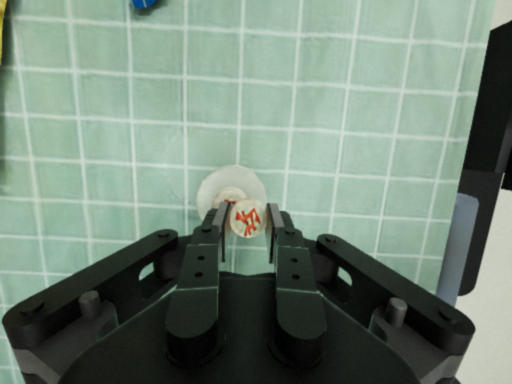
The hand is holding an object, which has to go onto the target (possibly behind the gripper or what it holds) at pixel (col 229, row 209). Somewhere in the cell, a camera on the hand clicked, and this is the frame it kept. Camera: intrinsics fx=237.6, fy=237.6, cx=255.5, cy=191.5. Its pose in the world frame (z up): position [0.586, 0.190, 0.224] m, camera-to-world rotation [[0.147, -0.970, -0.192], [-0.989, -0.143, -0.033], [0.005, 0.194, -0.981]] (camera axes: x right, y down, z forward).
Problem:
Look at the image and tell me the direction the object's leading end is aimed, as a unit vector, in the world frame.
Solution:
[-0.03, 0.02, -1.00]
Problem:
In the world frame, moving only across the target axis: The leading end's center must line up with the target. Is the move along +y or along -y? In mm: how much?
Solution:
+y, 13.5 mm
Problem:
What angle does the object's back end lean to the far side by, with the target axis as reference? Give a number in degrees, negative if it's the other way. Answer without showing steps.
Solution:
-2
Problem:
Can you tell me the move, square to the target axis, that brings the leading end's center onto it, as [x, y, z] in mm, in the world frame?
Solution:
[1.9, 13.5, 0.0]
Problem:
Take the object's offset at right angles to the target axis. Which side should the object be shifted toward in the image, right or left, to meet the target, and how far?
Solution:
Left, 13.7 mm
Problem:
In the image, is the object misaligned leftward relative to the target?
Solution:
No
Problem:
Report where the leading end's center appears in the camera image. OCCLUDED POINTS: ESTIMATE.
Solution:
(248, 215)
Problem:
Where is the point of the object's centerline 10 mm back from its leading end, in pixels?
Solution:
(248, 219)
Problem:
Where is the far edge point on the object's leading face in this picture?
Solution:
(244, 232)
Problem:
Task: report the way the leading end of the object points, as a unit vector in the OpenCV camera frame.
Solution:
[-0.03, -0.16, 0.99]
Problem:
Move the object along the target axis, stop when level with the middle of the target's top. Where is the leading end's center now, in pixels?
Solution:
(248, 214)
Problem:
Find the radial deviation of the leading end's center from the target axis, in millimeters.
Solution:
13.7 mm
